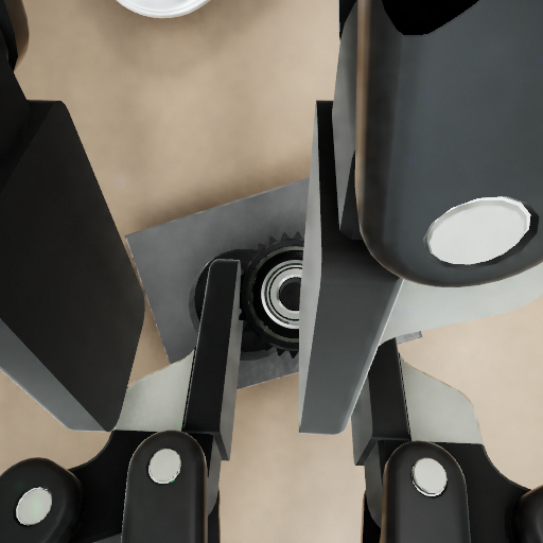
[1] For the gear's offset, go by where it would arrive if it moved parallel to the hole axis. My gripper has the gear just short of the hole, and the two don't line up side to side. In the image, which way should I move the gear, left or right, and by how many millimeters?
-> Left, 13 mm
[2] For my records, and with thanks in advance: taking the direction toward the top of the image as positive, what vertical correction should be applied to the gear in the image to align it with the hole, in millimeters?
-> -3 mm
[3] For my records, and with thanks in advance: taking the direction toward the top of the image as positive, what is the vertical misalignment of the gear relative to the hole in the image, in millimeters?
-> +3 mm
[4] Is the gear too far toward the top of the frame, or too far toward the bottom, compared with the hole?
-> Too far toward the top
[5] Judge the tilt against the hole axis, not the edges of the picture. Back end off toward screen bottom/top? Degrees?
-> Toward screen top, 14°
